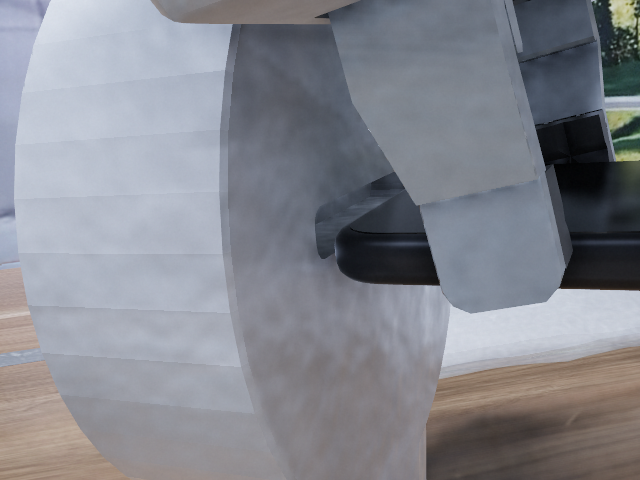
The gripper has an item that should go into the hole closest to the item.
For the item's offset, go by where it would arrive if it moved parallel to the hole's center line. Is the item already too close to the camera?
Yes

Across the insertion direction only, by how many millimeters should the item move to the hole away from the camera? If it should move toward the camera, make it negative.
+4 mm

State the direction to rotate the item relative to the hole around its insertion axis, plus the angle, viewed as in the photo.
clockwise, 2°

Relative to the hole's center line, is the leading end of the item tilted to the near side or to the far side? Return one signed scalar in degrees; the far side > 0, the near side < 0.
+1
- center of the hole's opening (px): [382, 200]
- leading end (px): [384, 216]
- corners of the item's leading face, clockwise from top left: [327, 231], [423, 174], [426, 205], [332, 274]
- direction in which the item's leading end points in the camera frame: [-0.91, 0.00, 0.43]
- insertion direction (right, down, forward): [-0.91, 0.01, 0.41]
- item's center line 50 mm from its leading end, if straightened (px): [622, 212]
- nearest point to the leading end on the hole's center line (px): [390, 199]
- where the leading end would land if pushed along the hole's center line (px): [376, 216]
